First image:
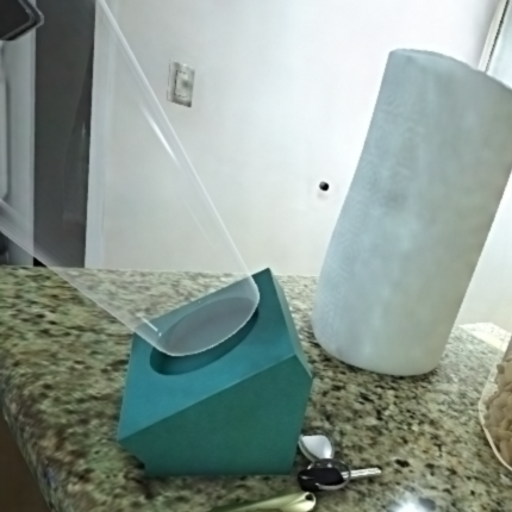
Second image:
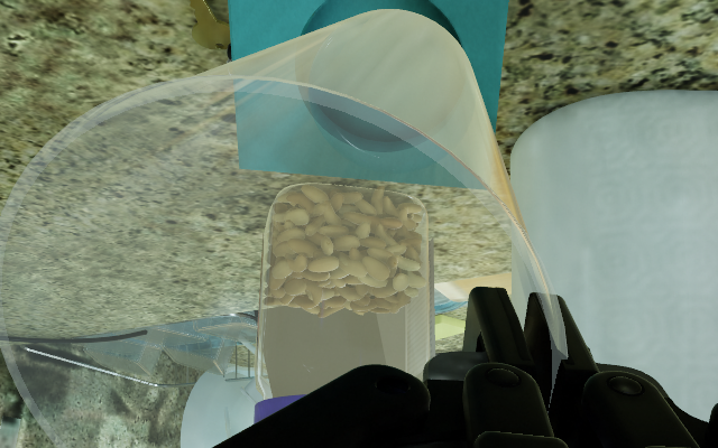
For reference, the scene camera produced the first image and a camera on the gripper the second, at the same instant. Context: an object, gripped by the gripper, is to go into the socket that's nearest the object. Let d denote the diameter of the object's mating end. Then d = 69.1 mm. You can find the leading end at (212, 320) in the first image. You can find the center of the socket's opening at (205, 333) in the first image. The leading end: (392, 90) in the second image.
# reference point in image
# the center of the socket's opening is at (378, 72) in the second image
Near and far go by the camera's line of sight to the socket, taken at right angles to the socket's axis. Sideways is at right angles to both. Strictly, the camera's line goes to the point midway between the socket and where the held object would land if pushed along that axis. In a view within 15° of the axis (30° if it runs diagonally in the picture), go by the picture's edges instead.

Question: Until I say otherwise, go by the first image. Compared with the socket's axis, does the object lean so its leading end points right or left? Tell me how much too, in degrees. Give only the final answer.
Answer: right, 1 deg
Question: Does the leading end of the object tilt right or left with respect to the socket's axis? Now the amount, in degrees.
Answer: right, 1 deg
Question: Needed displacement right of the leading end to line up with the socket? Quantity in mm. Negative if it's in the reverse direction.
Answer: -8.0
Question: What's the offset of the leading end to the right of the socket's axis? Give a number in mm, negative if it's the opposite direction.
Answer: 8.0
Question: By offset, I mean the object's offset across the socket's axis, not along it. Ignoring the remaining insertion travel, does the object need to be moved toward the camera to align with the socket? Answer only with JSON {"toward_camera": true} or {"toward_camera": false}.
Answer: {"toward_camera": true}
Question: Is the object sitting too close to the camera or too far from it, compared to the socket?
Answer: Too far
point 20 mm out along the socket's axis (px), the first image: (184, 308)
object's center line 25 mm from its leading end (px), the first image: (186, 290)
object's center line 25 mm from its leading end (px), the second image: (383, 109)
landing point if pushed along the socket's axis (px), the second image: (393, 88)
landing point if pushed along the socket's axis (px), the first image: (214, 323)
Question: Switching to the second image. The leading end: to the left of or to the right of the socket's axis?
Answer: right
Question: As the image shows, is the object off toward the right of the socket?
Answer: Yes
